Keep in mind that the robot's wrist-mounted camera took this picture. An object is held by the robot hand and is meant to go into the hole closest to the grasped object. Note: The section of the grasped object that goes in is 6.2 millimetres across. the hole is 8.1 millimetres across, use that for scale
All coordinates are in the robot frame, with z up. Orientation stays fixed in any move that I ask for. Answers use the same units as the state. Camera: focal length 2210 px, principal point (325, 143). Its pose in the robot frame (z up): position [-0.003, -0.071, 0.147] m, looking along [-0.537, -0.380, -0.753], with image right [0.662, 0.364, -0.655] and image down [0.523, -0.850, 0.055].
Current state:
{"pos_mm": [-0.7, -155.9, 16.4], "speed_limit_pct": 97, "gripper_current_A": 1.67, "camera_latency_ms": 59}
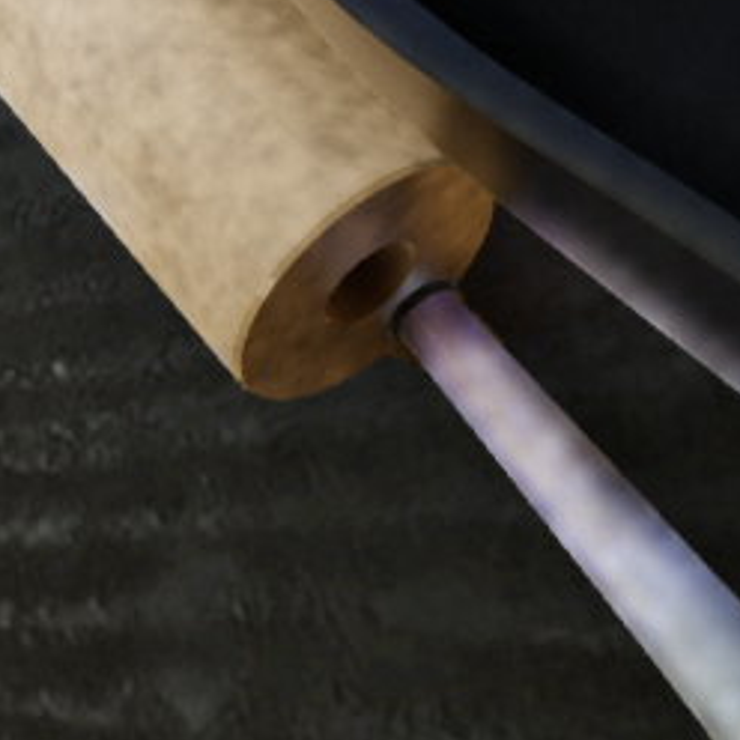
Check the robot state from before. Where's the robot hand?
[-0.7, -155.9, 16.4]
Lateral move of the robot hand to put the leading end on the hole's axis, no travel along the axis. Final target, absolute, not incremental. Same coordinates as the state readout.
[-0.3, -153.1, 23.7]
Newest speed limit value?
97%
